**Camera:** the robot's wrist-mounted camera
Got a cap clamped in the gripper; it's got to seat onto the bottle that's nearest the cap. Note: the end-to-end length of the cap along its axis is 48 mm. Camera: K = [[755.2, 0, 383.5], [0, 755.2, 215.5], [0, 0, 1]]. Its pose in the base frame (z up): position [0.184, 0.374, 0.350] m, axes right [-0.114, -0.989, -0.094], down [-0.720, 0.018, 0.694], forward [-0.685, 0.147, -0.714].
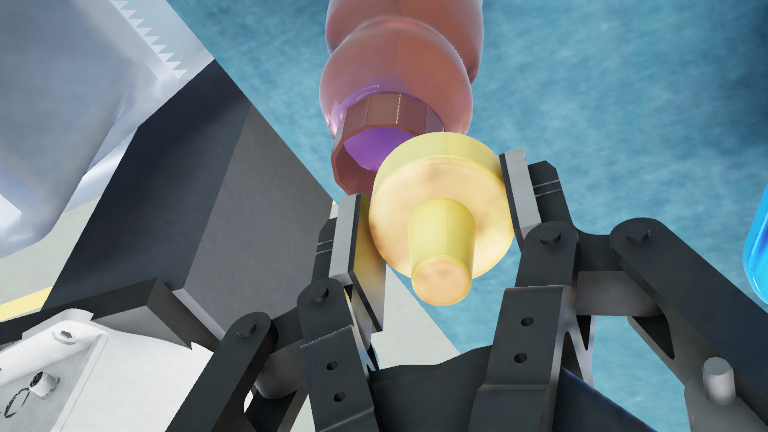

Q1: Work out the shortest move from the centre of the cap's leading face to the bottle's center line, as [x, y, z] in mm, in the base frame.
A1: [1.6, 17.3, 0.0]

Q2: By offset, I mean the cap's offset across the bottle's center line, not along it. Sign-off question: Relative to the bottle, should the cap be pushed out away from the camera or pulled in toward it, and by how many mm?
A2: Out away from the camera, 1.2 mm

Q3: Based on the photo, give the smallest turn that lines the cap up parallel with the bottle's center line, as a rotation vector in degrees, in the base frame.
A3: [-3, -15, 0]

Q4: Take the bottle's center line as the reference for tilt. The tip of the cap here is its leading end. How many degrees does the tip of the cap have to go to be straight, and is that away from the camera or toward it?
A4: 15°, toward the camera

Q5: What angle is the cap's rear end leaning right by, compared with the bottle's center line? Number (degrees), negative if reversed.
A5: 0

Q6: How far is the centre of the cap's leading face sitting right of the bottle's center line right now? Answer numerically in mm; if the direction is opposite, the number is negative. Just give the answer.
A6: +17.4

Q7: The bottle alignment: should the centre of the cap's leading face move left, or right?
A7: Left

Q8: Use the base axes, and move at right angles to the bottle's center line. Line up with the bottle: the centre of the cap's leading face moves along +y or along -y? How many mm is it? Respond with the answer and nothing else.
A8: 17.3 mm +y

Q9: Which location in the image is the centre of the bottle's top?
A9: [387, 169]

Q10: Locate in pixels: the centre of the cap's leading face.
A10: [442, 193]

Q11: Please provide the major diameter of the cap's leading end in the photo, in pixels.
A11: 137

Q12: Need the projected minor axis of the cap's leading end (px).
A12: 121

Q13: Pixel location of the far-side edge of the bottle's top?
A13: [384, 209]

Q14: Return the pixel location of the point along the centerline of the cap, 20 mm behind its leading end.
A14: [441, 226]

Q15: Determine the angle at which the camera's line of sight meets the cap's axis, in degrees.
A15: 27

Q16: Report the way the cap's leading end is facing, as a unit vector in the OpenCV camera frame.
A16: [0.07, -0.49, 0.87]

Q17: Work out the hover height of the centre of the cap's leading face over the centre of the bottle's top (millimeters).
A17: 9.9

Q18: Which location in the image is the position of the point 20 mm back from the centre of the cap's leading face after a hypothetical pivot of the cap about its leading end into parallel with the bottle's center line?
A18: [439, 241]

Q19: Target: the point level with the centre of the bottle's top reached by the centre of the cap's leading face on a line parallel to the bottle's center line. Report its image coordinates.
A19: [443, 171]
